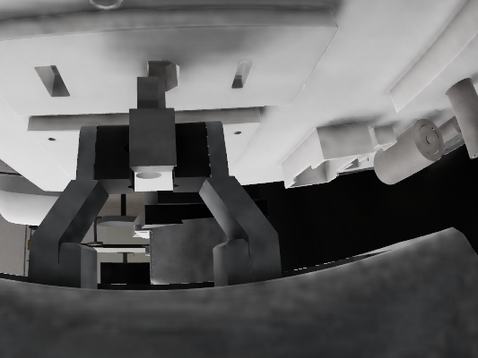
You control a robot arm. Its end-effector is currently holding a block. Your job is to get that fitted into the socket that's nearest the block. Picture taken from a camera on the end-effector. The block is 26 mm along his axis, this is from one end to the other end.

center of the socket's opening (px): x=162, y=77
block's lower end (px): x=150, y=86
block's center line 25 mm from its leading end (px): x=152, y=166
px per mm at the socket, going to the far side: 1.7
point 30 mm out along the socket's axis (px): x=167, y=165

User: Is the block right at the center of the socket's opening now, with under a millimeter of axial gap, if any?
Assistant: no
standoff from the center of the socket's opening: 0.52 cm
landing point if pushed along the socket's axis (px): x=150, y=72

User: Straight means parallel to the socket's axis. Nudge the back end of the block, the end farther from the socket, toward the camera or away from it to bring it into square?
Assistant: Toward the camera

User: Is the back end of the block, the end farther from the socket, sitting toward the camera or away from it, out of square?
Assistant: Away from it

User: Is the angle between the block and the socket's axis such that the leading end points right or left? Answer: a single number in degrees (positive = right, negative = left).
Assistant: 1

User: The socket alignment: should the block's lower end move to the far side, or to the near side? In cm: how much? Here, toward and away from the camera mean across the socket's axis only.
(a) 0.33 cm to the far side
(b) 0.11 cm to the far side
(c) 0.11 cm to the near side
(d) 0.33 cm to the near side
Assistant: a

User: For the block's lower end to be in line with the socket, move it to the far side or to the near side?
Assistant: far side
